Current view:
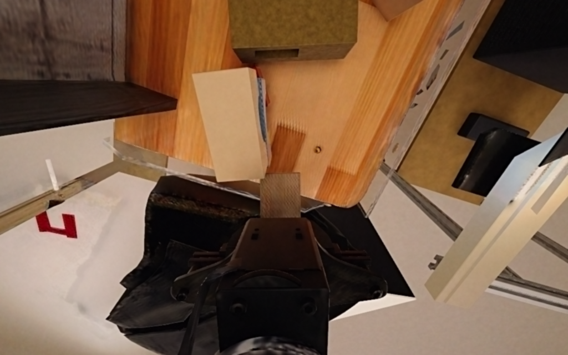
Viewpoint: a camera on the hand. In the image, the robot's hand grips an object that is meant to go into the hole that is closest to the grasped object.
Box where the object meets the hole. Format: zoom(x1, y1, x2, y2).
zoom(140, 0, 430, 290)
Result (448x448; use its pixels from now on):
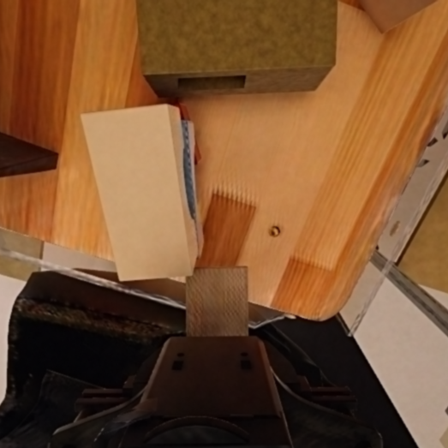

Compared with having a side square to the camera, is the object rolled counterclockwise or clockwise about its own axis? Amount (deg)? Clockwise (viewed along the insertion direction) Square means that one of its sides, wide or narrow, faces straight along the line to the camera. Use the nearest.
1 deg counterclockwise

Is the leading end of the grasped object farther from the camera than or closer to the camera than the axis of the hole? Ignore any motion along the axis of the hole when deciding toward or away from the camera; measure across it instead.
closer

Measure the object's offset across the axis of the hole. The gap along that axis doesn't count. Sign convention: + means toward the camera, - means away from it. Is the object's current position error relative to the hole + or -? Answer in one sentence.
The error is +.

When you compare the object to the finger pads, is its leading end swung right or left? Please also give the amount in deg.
0 deg

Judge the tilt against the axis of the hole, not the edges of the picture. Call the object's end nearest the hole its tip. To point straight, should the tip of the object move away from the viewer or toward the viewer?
toward

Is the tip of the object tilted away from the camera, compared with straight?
Yes

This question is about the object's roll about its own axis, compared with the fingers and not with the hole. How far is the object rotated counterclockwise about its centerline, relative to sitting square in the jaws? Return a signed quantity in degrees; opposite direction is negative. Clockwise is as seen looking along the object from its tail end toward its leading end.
0

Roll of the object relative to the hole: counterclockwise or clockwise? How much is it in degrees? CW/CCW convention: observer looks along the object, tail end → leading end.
2 deg clockwise

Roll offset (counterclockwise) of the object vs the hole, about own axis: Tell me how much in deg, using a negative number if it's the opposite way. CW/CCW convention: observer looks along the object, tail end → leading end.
-2

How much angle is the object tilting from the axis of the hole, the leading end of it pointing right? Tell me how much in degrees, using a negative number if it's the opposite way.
+1
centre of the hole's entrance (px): (210, 83)
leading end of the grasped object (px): (216, 266)
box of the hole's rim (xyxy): [172, 75, 246, 91]
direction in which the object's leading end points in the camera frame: [-0.02, -1.00, -0.04]
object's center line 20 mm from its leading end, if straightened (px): (218, 306)
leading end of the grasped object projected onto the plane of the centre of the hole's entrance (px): (209, 78)
